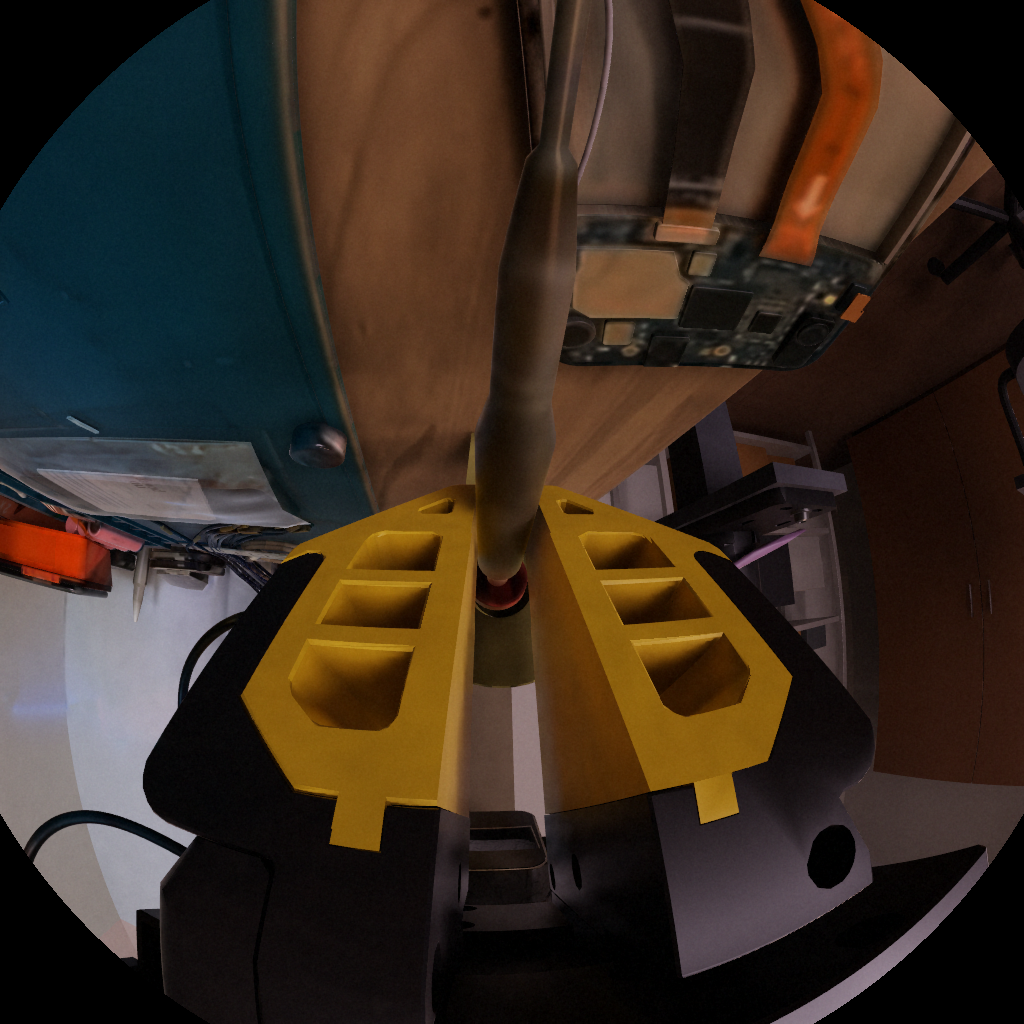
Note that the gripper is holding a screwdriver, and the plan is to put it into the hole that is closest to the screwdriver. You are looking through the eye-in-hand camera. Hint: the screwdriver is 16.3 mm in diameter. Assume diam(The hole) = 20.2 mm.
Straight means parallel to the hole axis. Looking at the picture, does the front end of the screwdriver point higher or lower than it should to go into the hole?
lower
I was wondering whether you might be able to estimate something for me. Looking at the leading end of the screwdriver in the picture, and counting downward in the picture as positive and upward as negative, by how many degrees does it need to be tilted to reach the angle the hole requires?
-9.8°
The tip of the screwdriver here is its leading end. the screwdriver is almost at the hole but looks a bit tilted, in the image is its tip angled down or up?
its tip is angled down.
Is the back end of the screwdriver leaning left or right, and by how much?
Right, 5.4°
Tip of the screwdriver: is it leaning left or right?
Left.
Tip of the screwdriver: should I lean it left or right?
Right.
